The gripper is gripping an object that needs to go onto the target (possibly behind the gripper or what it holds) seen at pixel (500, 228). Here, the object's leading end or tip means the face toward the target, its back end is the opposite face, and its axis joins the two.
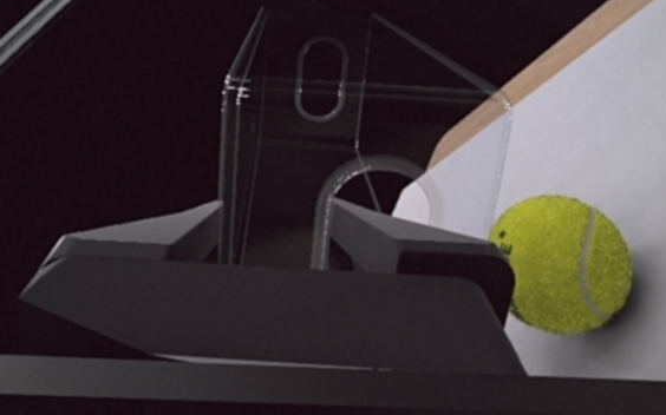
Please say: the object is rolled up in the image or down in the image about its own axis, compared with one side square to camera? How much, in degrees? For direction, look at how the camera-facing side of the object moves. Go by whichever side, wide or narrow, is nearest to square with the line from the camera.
Down, 16 deg

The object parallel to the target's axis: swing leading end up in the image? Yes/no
No

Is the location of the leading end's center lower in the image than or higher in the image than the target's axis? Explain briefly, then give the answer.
Leading end at (397, 135), target at (500, 228)
Gap along the axis ≈ 67.0 mm
Pushed straight on, it lands at (513, 208)
Its miss has a component of 23.5 px up in the image
Scale that way ≈ 2.05 px/mm
Offset = 23.5 / 2.05 = 11.5 mm
Answer: Higher

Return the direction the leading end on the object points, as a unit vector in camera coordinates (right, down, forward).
[1.00, 0.07, 0.05]
